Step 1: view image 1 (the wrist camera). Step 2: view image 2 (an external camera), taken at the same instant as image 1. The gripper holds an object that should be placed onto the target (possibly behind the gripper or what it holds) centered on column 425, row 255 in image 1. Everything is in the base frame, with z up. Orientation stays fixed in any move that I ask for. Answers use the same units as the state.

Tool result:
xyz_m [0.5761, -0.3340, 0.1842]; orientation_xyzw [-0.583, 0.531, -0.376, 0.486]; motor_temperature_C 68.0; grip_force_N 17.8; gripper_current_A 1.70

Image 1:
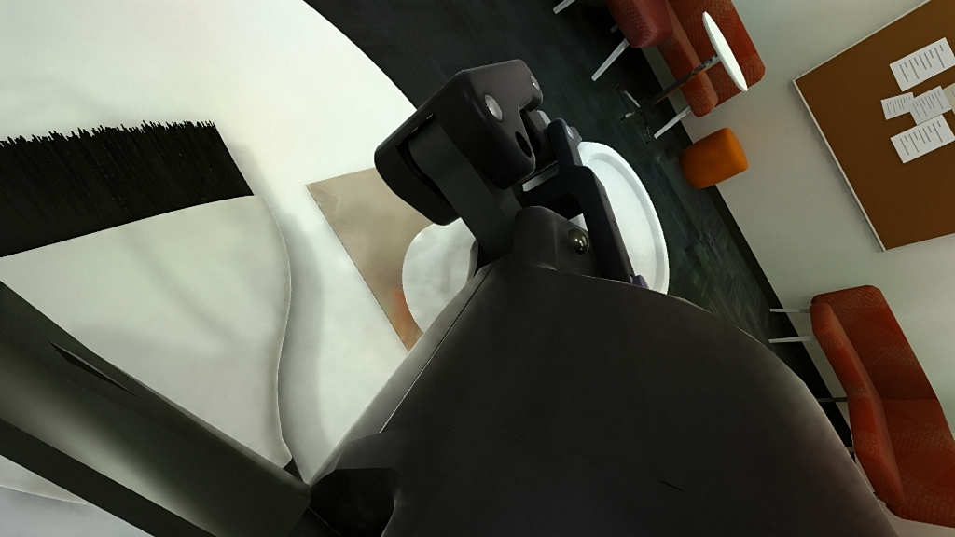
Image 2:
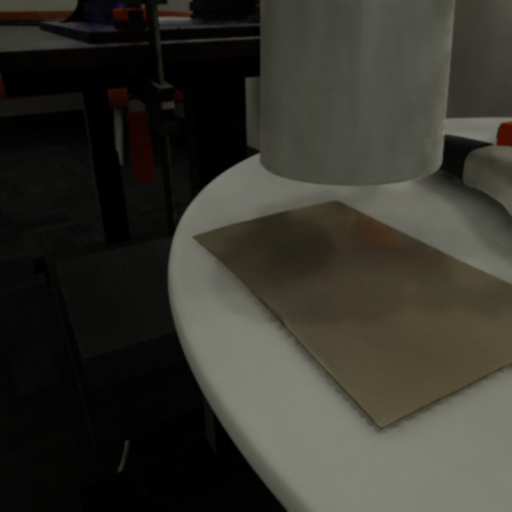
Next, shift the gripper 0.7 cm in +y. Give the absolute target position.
[0.5761, -0.3270, 0.1842]
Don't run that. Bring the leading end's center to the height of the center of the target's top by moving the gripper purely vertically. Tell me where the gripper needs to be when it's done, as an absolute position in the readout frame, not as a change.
[0.5761, -0.3340, 0.1404]
